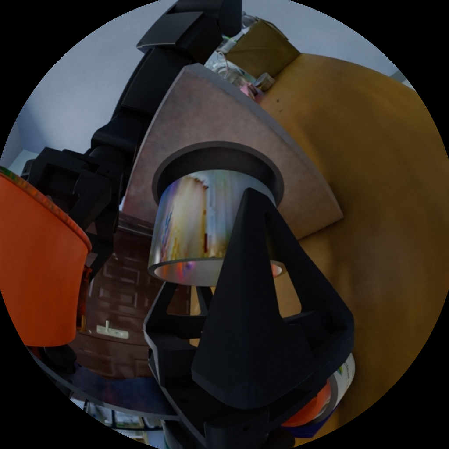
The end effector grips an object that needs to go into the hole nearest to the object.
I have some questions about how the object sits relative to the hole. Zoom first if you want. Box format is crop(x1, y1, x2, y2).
crop(90, 80, 340, 330)
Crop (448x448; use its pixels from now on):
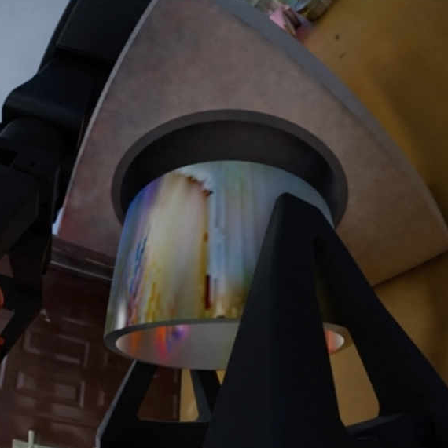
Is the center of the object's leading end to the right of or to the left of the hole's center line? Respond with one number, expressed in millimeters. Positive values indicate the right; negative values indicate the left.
-0.2
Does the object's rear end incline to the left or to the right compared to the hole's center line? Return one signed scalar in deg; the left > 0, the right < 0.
-1
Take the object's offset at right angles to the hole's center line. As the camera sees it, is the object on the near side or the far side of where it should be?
the far side
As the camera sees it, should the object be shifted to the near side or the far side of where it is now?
the near side
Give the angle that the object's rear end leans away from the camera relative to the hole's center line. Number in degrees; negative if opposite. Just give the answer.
1
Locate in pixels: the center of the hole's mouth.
(229, 215)
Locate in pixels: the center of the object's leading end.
(228, 239)
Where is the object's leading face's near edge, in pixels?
(229, 160)
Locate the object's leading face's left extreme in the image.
(129, 240)
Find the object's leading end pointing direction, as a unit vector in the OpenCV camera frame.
[-0.03, -0.87, 0.50]
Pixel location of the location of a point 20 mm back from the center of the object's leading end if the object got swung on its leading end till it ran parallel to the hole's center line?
(228, 283)
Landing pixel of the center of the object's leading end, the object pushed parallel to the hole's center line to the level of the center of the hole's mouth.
(228, 232)
